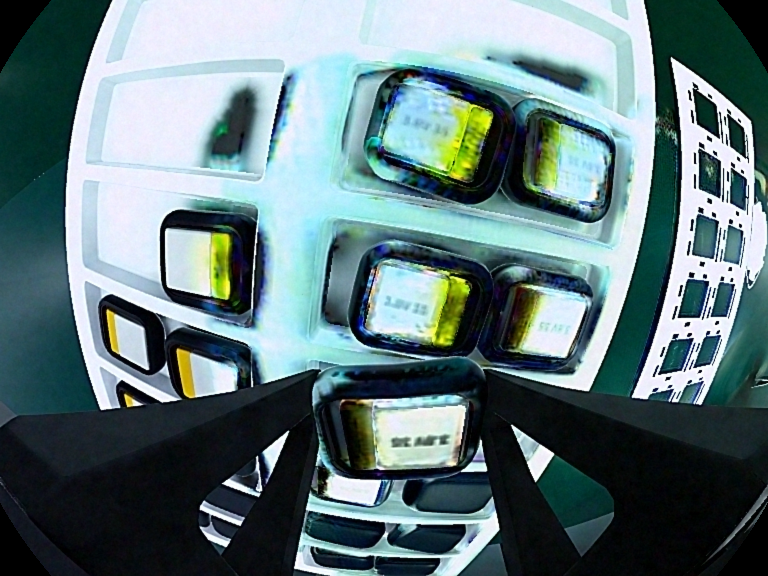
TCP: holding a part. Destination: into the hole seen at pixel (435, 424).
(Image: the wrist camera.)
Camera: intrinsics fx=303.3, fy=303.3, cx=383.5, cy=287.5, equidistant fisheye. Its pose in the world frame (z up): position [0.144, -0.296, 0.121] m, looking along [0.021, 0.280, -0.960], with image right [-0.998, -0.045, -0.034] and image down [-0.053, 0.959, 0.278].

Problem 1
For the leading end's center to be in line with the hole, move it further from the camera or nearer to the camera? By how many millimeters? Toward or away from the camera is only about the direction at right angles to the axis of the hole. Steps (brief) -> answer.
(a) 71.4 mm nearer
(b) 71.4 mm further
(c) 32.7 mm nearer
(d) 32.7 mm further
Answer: Leading end at x=397, y=409, hole at x=435, y=424
Gap along the axis ≈ 26.9 mm
Pushed straight in, it lands at x=396, y=365
Its miss has a component of 62.8 px nearer to the camera
Scale that way ≈ 1.92 px/mm
Offset = 62.8 / 1.92 = 32.7 mm
=> d
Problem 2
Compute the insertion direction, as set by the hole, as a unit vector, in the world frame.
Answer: [0.00, 0.00, -1.00]
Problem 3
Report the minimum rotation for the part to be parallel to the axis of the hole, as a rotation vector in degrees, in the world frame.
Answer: [0, 1, 0]
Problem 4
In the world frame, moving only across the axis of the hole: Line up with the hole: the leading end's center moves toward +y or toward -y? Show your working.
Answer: Move to the right ≈ 13.0 mm, along [-0.98, -0.18, 0.00]
Move further from the camera ≈ 32.7 mm, along [-0.18, 0.98, 0.00]
y: 13.0 × -0.18 + 32.7 × 0.98 = 29.7 mm
=> +y
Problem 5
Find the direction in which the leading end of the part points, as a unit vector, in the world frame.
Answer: [0.01, -0.01, -1.00]
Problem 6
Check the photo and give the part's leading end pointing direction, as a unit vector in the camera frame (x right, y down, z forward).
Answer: [0.02, -0.28, 0.96]
